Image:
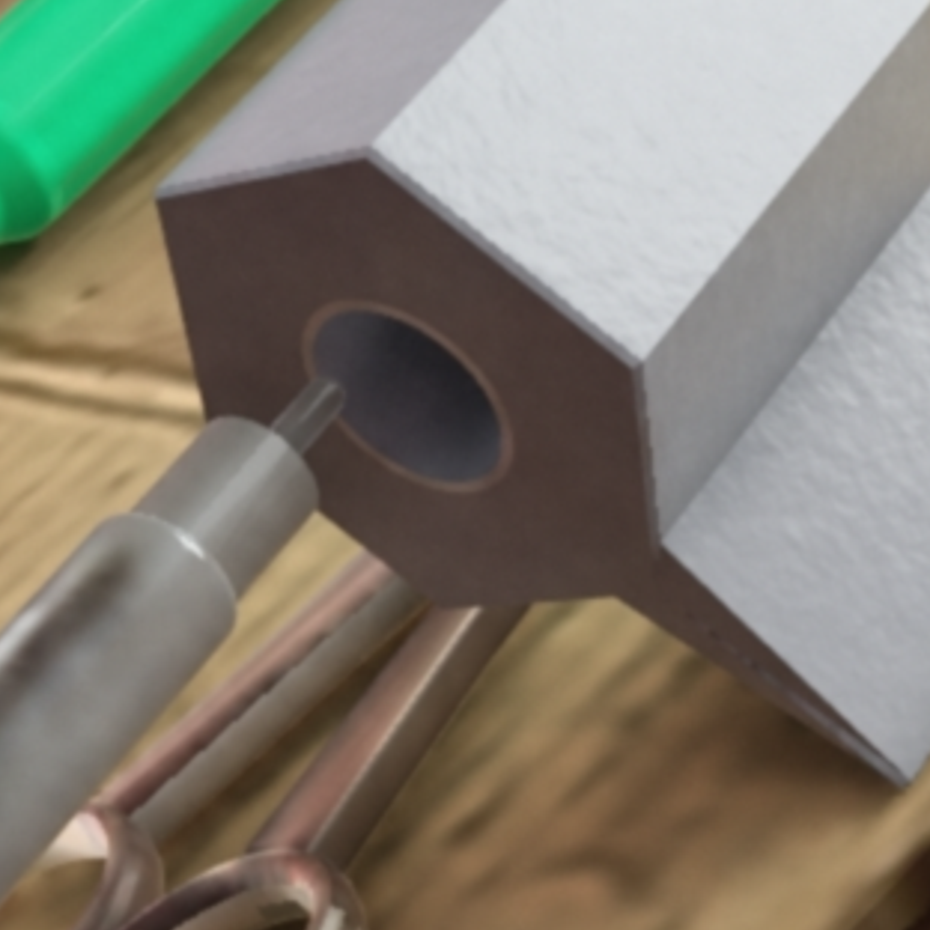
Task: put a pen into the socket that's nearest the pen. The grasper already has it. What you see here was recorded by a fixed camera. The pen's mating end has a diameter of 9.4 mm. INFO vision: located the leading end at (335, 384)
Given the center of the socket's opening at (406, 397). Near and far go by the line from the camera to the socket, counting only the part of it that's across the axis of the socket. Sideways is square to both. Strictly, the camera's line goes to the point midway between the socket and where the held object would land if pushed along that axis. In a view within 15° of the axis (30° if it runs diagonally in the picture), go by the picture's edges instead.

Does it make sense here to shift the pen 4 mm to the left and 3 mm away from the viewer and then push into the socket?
No. That move goes the wrong way. Shift the pen 4 mm to the right and 3 mm away from the viewer. Then guide it straight in.
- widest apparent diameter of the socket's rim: 224 px
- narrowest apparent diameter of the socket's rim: 124 px
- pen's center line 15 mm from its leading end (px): (185, 555)
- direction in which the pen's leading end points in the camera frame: [0.46, -0.65, 0.61]
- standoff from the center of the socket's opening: 5 mm
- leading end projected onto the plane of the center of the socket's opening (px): (379, 334)
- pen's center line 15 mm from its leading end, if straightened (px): (185, 555)
